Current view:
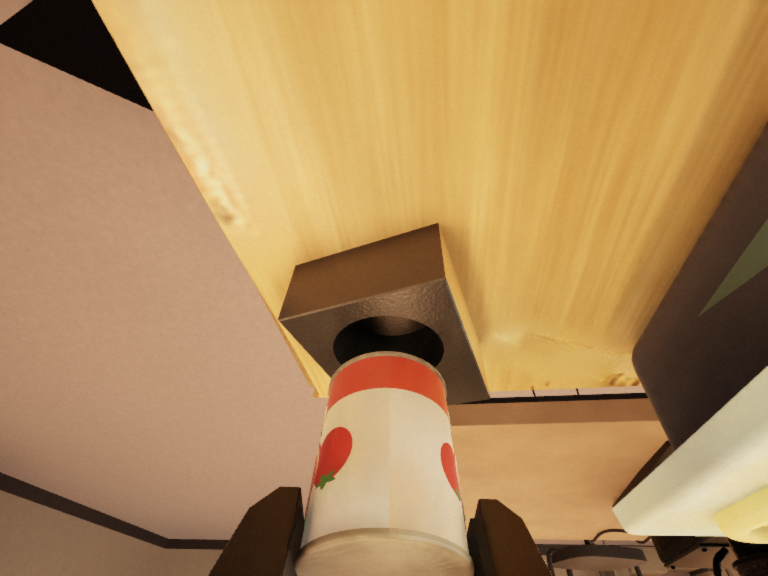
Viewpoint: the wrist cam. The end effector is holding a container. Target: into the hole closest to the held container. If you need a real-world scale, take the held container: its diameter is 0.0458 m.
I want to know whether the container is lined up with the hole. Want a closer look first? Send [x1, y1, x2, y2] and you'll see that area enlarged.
[140, 106, 610, 576]
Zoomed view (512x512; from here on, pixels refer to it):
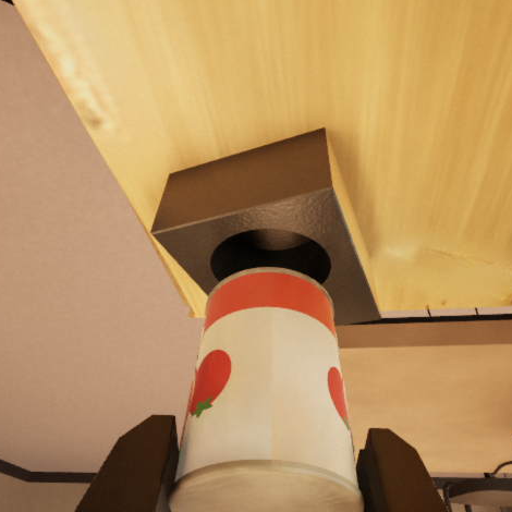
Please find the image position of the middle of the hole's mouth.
[270, 268]
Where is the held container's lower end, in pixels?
[269, 312]
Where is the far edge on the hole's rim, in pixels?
[269, 299]
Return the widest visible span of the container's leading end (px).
127 px
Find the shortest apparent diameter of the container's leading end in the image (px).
85 px
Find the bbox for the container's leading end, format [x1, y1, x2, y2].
[206, 265, 333, 351]
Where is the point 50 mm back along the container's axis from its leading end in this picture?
[266, 471]
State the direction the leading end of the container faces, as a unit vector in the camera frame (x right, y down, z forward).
[0.02, -0.56, 0.83]
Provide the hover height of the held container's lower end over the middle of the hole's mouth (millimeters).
19.4 mm
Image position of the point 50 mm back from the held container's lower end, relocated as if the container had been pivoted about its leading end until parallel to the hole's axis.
[264, 482]
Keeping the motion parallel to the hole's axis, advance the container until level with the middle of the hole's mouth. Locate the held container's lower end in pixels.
[270, 267]
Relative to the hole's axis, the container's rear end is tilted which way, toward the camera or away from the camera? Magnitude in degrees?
Toward, 11°
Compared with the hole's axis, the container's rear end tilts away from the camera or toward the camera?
Toward
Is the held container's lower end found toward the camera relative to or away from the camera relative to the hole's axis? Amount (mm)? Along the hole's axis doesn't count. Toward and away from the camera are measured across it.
Toward, 0.3 mm
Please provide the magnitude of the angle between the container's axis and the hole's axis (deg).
11°
